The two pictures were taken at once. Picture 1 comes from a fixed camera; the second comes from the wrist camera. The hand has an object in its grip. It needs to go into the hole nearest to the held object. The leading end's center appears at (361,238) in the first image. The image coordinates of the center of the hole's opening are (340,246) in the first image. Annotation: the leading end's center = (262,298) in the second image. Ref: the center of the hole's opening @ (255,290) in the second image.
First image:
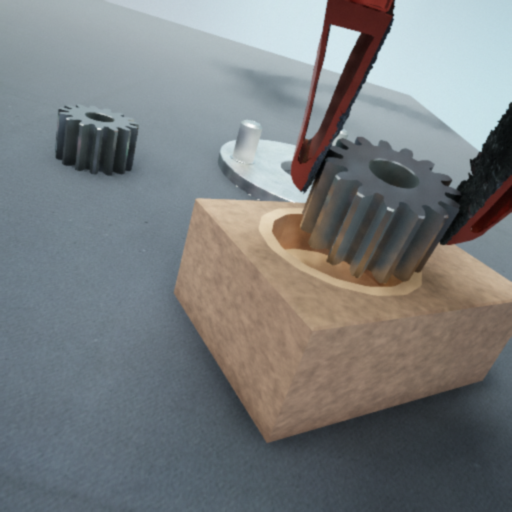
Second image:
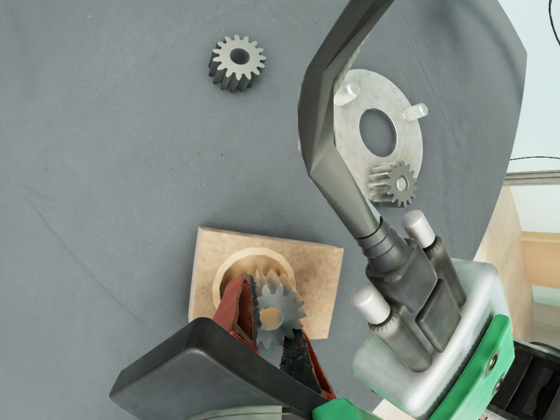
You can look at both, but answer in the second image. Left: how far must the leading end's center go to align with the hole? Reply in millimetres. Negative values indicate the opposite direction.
3

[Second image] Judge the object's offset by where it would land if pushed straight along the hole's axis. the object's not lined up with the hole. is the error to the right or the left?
to the right

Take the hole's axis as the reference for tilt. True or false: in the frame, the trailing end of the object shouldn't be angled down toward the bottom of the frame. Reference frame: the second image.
True

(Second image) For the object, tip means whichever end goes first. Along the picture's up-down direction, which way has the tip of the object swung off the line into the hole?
Upward

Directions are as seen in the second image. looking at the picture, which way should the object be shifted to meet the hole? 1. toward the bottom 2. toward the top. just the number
2

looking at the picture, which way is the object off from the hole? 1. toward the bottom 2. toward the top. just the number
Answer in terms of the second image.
1

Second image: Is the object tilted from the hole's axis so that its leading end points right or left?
right

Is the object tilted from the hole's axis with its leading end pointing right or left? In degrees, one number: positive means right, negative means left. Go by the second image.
9
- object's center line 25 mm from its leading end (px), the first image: (393,174)
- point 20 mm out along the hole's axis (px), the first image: (362,191)
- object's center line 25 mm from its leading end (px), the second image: (269,318)
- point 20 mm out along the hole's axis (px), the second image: (265,299)
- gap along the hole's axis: 5 mm
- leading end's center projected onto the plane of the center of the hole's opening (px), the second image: (260,296)
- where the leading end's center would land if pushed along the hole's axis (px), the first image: (355,252)
